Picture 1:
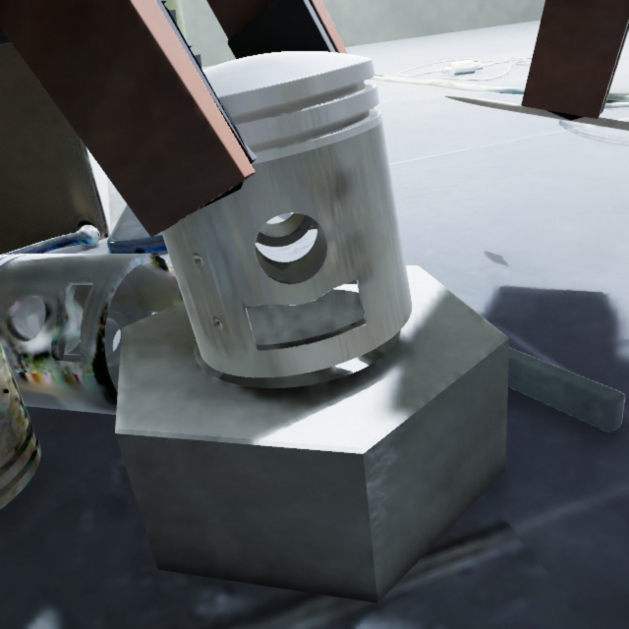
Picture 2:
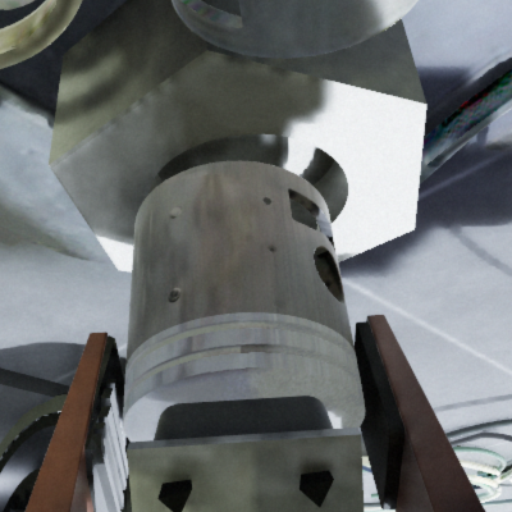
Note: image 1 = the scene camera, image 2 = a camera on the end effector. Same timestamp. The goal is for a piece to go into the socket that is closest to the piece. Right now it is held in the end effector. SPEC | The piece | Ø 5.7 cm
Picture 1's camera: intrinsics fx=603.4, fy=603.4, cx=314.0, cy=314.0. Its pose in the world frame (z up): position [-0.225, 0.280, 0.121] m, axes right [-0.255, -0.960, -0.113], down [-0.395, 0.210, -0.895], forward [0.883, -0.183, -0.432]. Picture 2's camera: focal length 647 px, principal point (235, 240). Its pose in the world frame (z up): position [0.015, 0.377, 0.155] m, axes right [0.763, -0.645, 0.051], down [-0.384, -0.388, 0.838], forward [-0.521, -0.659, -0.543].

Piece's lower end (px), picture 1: (305, 322)
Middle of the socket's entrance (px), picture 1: (297, 331)
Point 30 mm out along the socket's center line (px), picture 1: (282, 229)
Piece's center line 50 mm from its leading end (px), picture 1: (259, 131)
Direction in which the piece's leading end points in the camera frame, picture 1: [0.21, 0.90, 0.38]
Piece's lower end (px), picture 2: (232, 230)
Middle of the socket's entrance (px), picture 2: (248, 202)
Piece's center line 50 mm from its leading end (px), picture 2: (242, 386)
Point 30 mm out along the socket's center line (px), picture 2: (255, 292)
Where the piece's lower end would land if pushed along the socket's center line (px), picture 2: (231, 214)
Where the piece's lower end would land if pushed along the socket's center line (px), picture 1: (307, 341)

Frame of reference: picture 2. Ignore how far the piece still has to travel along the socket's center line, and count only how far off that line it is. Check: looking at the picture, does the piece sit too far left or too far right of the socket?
Too far left

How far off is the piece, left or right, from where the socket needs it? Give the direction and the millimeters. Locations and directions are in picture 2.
5.2 mm left

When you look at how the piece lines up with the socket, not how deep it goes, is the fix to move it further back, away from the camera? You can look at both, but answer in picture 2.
No

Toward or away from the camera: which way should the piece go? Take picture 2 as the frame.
Toward the camera

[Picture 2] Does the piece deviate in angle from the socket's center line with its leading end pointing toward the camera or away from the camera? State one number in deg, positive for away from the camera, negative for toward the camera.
6

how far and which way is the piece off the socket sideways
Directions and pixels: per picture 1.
2.5 mm right

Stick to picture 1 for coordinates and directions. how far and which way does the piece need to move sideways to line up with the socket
2.5 mm left
